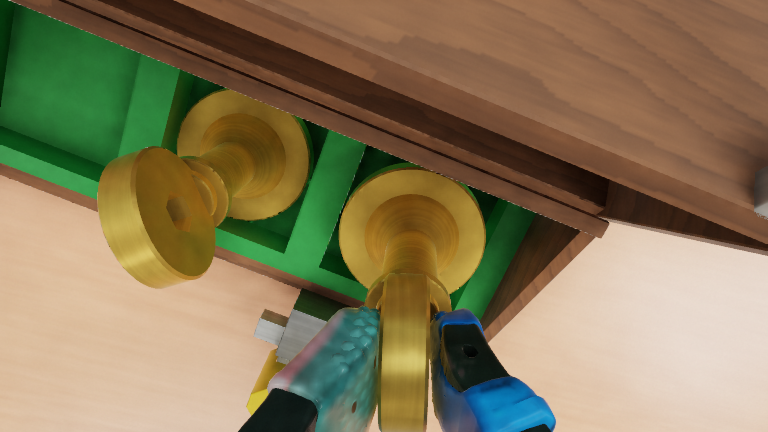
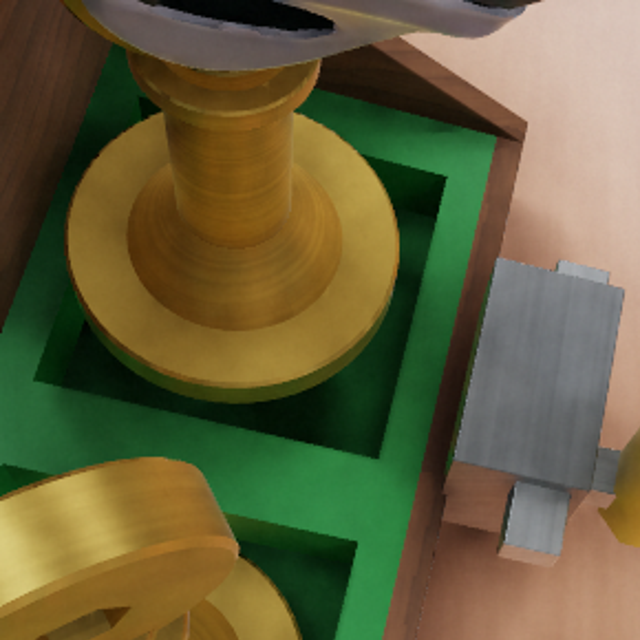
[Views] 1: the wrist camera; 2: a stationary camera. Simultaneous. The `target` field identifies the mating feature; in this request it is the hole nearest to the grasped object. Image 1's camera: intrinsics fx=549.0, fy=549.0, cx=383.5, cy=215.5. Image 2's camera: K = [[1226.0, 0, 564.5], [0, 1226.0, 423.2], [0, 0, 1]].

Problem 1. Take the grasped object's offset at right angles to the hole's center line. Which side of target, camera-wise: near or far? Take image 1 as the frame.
Near.
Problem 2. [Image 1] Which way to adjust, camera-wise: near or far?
Far.
